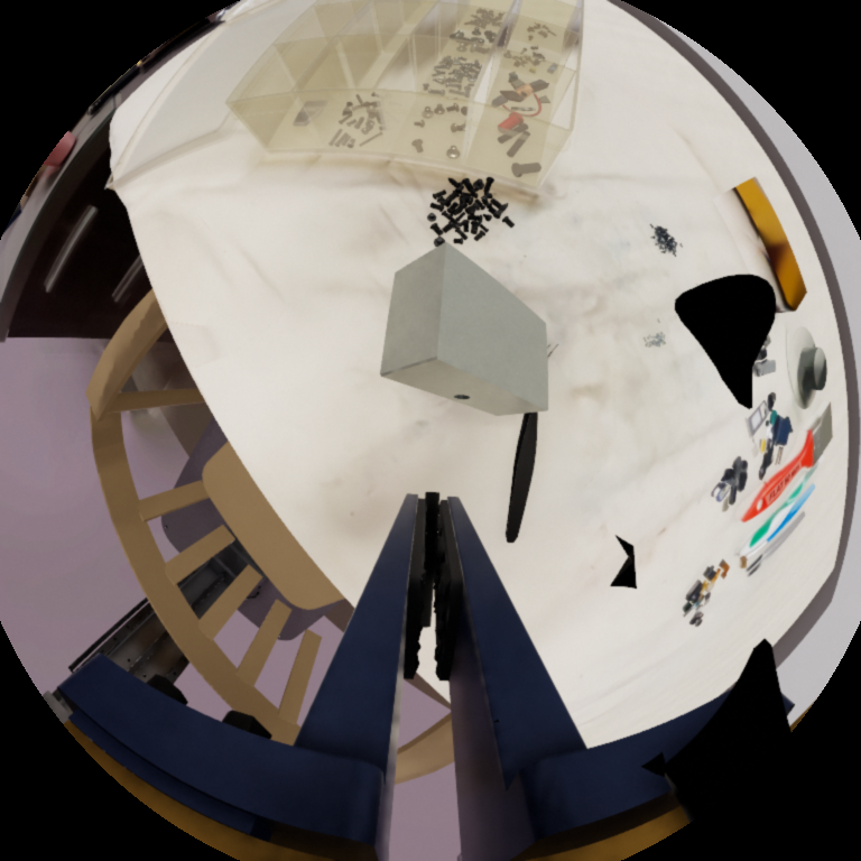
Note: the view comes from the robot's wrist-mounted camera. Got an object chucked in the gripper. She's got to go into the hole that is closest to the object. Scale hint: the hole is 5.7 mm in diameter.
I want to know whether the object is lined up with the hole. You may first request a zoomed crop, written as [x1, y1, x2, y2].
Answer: [310, 350, 620, 660]
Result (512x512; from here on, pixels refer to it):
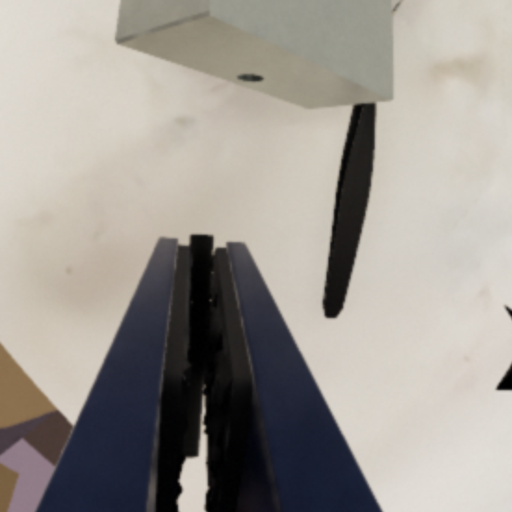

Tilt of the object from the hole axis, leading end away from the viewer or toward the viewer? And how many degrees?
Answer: 5.4° away

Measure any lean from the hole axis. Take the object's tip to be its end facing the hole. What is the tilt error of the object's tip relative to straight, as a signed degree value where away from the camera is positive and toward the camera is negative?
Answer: +5.4°

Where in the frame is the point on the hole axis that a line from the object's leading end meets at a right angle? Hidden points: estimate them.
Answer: [239, 237]

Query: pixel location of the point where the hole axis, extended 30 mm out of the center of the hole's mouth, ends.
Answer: [240, 220]

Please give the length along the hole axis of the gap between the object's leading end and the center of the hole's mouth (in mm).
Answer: 33.5

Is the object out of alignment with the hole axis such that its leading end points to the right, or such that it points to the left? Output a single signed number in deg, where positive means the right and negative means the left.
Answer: -1.1

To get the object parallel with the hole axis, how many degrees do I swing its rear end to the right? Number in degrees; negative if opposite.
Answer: -1.1

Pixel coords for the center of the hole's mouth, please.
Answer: [250, 78]

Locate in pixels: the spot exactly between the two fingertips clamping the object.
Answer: [197, 306]

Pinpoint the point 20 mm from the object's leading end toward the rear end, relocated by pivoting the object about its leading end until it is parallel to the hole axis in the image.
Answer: [193, 333]

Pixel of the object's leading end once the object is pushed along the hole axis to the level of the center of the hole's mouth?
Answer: [215, 71]

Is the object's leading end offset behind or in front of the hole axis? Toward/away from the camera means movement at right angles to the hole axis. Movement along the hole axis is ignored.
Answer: in front

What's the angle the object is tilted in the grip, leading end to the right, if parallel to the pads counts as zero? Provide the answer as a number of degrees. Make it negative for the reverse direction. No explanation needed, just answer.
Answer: 0.0

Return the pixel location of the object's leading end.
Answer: [202, 235]

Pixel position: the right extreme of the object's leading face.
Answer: [214, 235]

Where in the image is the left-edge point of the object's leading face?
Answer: [189, 234]

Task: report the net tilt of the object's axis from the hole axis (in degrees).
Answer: 5.6

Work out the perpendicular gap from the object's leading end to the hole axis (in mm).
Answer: 8.1
